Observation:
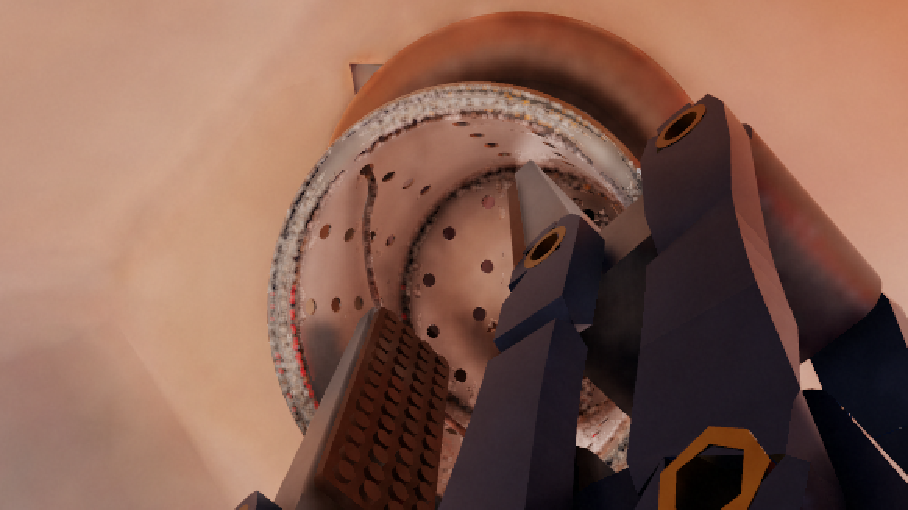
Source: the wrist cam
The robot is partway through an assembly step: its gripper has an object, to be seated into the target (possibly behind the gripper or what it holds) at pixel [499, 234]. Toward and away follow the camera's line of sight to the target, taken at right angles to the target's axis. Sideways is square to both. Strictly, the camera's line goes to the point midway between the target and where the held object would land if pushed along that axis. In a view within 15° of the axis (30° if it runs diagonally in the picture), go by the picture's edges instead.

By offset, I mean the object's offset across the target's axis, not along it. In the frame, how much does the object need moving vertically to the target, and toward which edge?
16.5 mm, toward the top edge

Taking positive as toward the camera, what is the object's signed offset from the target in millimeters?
+4.5 mm

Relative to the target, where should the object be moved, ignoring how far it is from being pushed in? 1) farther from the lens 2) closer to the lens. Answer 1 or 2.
1

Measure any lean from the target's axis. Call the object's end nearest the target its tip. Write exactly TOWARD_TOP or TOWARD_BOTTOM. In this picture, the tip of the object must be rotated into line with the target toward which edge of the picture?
TOWARD_TOP
